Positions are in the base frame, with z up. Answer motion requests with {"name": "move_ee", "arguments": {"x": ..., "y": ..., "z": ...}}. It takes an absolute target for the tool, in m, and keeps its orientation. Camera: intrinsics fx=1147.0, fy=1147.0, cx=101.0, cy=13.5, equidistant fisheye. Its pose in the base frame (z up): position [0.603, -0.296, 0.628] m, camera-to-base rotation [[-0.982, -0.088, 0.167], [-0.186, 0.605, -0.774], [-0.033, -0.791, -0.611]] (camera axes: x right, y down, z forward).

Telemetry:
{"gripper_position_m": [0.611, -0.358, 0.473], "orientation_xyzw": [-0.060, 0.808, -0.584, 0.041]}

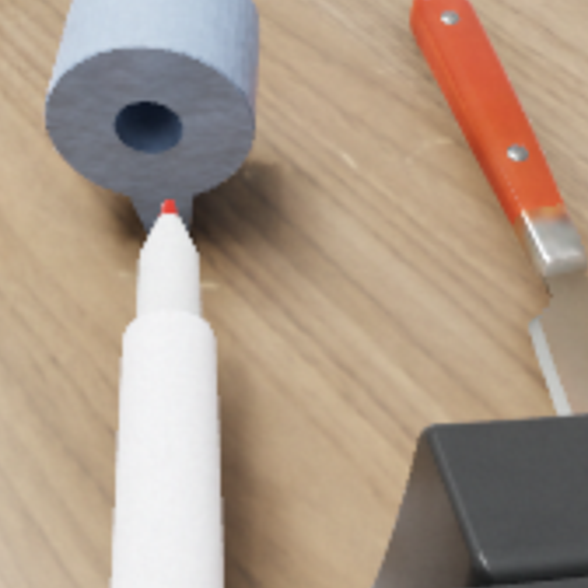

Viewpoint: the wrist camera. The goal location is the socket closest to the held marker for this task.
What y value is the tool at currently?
-0.358
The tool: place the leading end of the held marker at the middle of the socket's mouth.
{"name": "move_ee", "arguments": {"x": 0.618, "y": -0.375, "z": 0.476}}
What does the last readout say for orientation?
[-0.060, 0.808, -0.584, 0.041]
